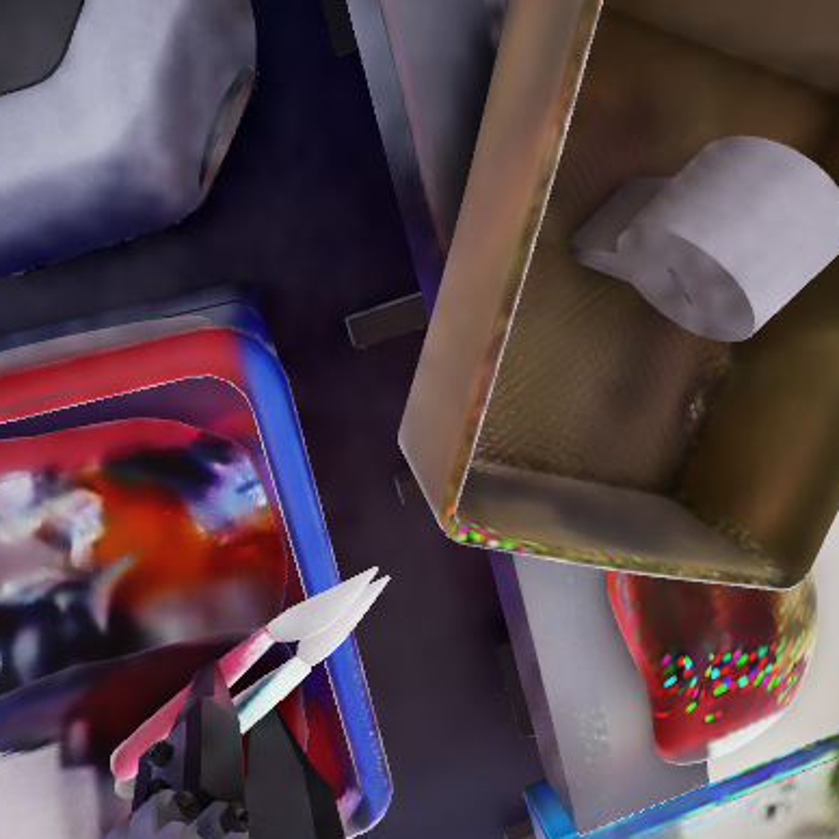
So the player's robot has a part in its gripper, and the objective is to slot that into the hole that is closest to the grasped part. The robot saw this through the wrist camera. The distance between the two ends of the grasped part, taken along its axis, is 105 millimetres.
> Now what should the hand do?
Swing the part's tail end 4° down in the image, pivoting on its leading end. Shift the part 5 mm towards the camera. Then push it straight in.
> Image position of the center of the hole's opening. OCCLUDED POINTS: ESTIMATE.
[680, 286]
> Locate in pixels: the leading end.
[383, 572]
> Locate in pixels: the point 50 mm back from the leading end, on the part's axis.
[254, 679]
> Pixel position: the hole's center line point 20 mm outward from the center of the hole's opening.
[620, 344]
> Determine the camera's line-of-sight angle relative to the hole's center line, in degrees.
66°
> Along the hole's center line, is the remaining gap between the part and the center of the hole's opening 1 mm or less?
no
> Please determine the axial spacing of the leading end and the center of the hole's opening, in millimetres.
107 mm
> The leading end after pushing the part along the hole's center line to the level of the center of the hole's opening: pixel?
[672, 290]
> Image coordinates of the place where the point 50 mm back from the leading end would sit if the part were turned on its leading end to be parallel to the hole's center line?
[262, 689]
